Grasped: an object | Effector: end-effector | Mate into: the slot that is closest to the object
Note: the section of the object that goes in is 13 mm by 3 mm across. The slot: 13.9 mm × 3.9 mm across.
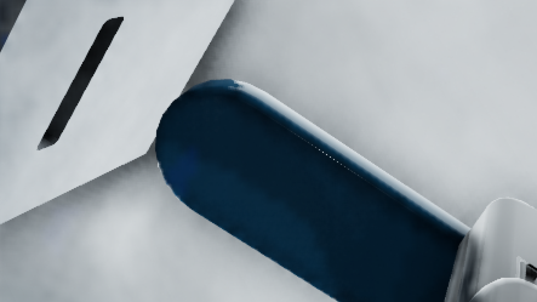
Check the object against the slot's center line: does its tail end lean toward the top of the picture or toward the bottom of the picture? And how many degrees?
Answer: 2° up

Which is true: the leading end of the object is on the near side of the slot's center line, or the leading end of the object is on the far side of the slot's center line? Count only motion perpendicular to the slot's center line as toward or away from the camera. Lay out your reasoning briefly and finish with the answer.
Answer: Leading end at [165, 112], slot at [79, 84]
Gap along the axis ≈ 6.9 mm
Pushed straight in, it lands at [101, 67]
Its miss has a component of 7.8 px to the far side
Scale that way ≈ 3.65 px/mm
Offset = 7.8 / 3.65 = 2.1 mm
Answer: Far side

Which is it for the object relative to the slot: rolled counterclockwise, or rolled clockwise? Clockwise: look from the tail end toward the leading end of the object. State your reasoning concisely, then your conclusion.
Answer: Across its leading end, its midline runs from [146, 147] to [185, 75]
Matched to the slot, that would run from [145, 148] to [187, 74]
So it's rolled about 5° counterclockwise
Answer: Counterclockwise

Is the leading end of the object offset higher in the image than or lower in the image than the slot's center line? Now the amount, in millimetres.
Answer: 2.3 mm higher

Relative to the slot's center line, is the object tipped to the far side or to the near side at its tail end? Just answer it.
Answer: Far side
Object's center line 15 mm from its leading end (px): [308, 204]
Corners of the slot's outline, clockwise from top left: [105, 19], [126, 15], [56, 143], [34, 152]
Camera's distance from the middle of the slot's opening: 10.3 cm
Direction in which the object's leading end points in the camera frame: [-0.83, -0.54, -0.13]
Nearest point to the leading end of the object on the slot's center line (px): [145, 129]
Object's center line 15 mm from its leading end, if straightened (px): [304, 208]
